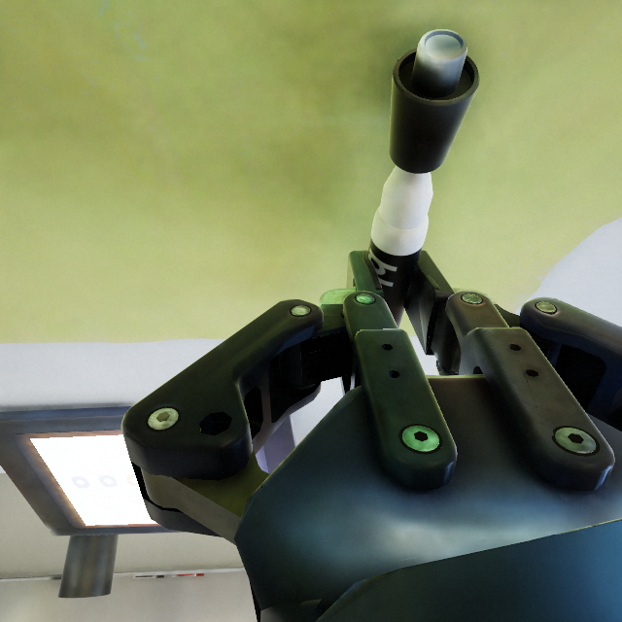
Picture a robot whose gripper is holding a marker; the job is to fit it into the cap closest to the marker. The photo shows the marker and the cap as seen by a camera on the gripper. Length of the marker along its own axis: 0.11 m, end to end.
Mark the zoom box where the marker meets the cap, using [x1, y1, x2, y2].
[300, 60, 520, 280]
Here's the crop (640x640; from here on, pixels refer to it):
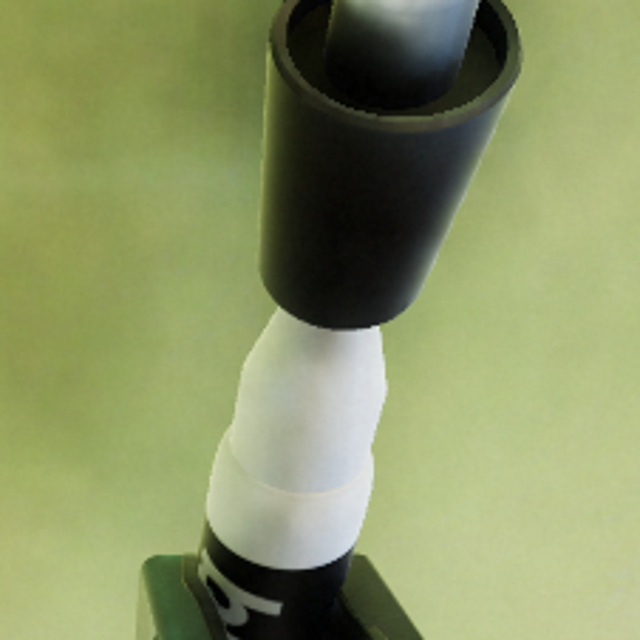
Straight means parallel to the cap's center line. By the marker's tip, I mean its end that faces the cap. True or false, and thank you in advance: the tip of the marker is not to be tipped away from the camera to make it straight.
True
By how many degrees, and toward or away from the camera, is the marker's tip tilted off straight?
10.8 degrees, away from the camera.
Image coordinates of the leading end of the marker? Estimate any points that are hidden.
(333, 295)
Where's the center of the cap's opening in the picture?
(341, 265)
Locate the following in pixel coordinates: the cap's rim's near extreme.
(326, 326)
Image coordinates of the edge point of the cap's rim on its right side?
(421, 280)
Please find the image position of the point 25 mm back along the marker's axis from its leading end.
(288, 488)
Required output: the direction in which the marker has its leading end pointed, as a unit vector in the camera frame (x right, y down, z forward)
[0.01, -0.58, -0.82]
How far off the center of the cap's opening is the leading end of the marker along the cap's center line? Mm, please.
3.7 mm
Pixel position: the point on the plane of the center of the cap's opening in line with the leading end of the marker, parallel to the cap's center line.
(340, 266)
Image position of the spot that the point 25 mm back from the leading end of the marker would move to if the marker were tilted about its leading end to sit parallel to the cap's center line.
(293, 456)
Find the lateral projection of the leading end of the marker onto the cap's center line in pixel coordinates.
(333, 294)
